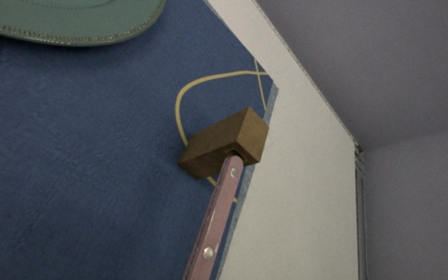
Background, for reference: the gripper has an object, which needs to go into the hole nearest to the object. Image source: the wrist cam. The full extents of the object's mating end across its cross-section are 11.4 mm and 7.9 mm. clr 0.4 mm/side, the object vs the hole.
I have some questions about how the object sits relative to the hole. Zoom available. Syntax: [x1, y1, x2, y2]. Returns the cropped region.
[200, 120, 300, 220]
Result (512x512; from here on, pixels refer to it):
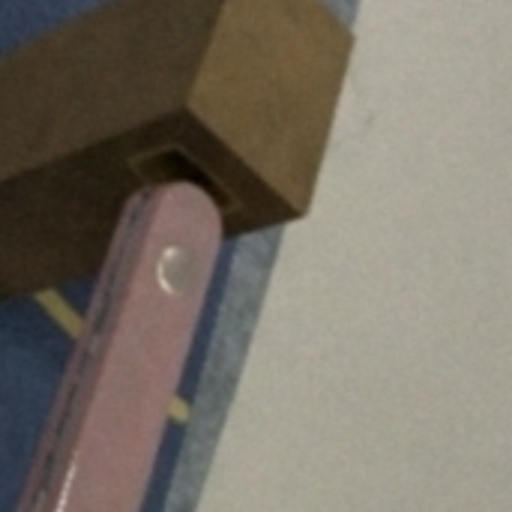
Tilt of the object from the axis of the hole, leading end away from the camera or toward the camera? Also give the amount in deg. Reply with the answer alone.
toward, 9°
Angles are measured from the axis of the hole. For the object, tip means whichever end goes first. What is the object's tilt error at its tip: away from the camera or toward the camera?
The tip is off by 9° toward the camera.
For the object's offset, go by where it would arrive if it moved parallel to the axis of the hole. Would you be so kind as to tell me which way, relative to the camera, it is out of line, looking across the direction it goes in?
Toward the camera
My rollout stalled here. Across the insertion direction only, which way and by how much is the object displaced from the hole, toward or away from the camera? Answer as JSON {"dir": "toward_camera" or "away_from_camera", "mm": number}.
{"dir": "toward_camera", "mm": 4.8}
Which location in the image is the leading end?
(183, 192)
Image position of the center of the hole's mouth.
(184, 183)
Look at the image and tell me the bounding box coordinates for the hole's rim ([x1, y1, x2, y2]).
[131, 147, 238, 217]
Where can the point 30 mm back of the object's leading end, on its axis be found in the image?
(109, 416)
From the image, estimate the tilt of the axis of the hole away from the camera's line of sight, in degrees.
55°
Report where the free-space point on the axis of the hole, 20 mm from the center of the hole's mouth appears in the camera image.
(139, 311)
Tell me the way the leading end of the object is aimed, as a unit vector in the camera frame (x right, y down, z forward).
[0.31, -0.82, 0.48]
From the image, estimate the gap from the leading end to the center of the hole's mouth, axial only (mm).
4.6 mm
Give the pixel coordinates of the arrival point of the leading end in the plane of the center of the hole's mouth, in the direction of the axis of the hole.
(192, 164)
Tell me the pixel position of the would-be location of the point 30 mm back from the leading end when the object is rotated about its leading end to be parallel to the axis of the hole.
(109, 402)
